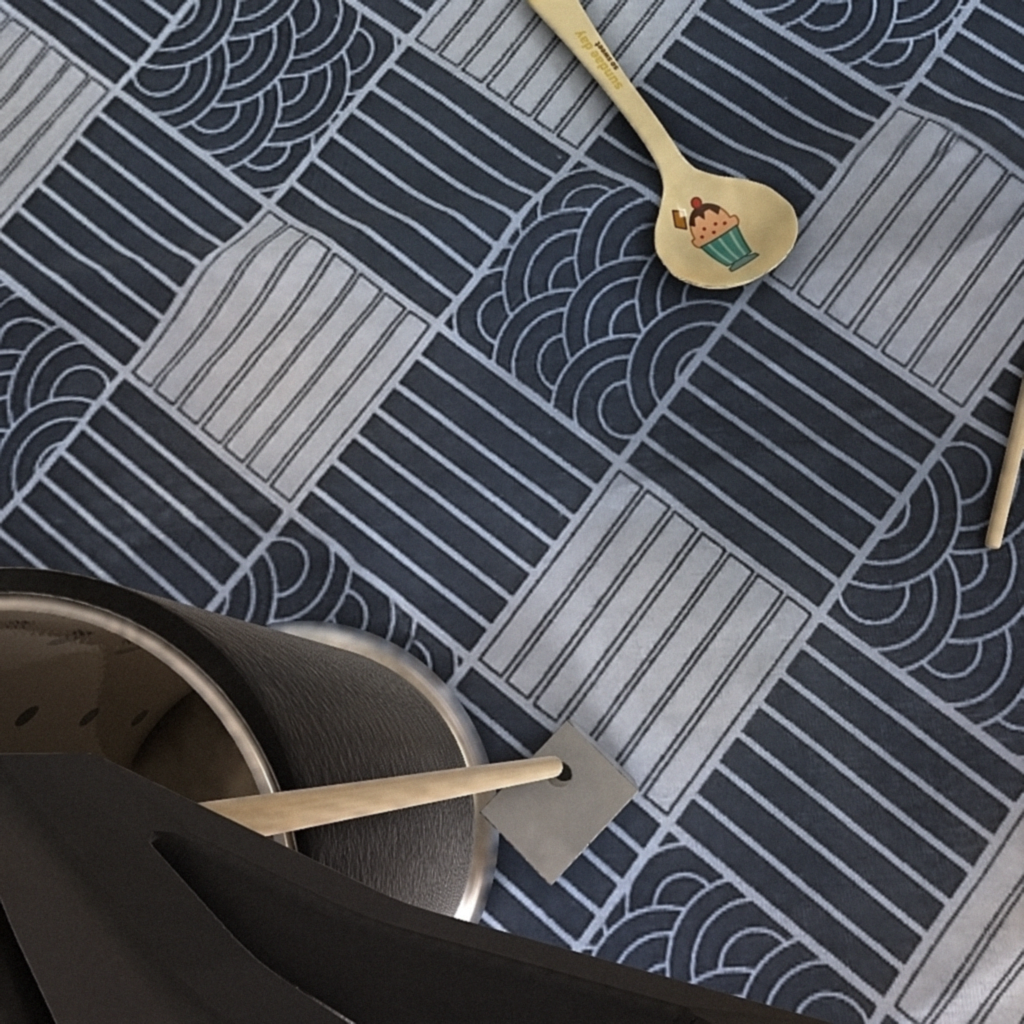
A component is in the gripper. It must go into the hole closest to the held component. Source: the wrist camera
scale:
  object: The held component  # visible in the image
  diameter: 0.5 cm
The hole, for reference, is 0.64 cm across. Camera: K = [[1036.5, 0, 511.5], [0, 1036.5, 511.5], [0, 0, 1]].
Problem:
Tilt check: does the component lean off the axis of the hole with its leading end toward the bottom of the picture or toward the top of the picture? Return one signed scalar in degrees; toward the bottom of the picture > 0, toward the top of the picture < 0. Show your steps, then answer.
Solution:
Leading end at (553, 766)
50 mm back along its center line: (487, 777)
If it were straight, that would be at (539, 777)
The difference has a component of 0.5 px toward the bottom of the picture
At about 5.4 px/mm, that's 0.5 / 5.4 = 0.1 mm
Its back end leans asin(0.1 / 50) = 0° that way
Answer: 0
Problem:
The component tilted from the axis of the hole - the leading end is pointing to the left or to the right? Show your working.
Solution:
Leading end at (553, 766)
50 mm back along its center line: (487, 777)
If it were straight, that would be at (539, 777)
The difference has a component of 52.2 px to the left
At about 5.21 px/mm, that's 52.2 / 5.21 = 10.0 mm
Its back end leans asin(10.0 / 50) = 12° that way, so its leading end points to the right
Answer: right
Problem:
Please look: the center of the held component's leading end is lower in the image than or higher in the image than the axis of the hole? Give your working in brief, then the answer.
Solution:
Leading end at (553, 766), hole at (559, 774)
Gap along the axis ≈ 14.8 mm
Pushed straight in, it lands at (556, 763)
Its miss has a component of 10.4 px toward the top of the picture
Scale that way ≈ 4.1 px/mm
Offset = 10.4 / 4.1 = 2.5 mm
Answer: higher
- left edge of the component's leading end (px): (543, 766)
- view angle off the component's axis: 15°
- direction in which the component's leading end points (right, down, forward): [0.29, 0.19, 0.94]
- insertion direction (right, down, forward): [0.09, 0.20, 0.98]
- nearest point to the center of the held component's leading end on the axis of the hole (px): (556, 777)
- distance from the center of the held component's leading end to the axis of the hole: 2.6 mm
